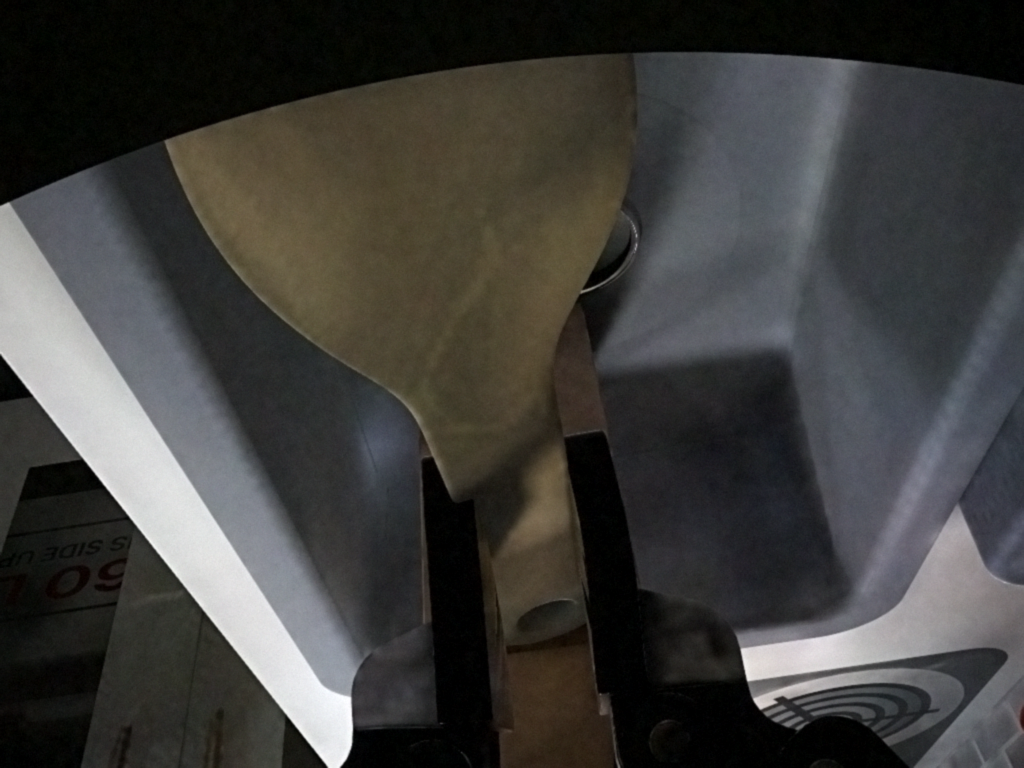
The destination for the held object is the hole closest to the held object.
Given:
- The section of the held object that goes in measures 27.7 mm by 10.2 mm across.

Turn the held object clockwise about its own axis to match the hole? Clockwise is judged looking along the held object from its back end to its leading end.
Yes
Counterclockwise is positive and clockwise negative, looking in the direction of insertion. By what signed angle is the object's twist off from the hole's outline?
+10°
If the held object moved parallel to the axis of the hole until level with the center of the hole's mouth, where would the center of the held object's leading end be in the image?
[548, 624]
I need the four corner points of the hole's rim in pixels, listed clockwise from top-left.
[466, 611], [593, 595], [601, 642], [469, 658]
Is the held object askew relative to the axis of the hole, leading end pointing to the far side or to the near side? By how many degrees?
Far side, 6 degrees
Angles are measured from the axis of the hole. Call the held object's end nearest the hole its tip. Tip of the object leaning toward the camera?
No
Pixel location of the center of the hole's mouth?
[532, 626]
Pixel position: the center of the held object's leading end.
[547, 616]
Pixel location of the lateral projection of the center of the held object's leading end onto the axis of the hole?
[531, 618]
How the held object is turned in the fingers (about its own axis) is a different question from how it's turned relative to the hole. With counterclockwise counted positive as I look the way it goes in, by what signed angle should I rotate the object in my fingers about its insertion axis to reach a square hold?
-10°
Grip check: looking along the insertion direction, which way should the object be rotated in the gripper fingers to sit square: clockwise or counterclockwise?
Clockwise
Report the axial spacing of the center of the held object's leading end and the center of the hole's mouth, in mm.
4.0 mm
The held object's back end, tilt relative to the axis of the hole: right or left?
Left
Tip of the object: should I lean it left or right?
Left.
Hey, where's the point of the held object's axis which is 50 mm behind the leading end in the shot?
[521, 517]
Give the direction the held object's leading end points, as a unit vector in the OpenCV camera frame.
[0.12, 0.56, 0.82]
